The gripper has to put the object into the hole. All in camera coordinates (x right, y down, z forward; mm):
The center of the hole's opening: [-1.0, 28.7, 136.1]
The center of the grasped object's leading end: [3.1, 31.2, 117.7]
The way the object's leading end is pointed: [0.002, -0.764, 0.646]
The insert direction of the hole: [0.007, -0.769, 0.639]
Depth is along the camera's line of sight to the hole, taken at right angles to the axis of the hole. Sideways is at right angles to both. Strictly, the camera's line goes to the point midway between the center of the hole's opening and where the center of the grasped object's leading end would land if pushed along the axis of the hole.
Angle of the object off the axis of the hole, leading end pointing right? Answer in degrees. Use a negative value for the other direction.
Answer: 0

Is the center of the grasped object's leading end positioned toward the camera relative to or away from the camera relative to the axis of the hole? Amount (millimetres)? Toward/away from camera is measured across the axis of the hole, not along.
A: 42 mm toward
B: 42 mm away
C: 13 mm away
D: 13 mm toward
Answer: D

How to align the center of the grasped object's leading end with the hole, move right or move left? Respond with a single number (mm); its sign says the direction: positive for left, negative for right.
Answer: 4
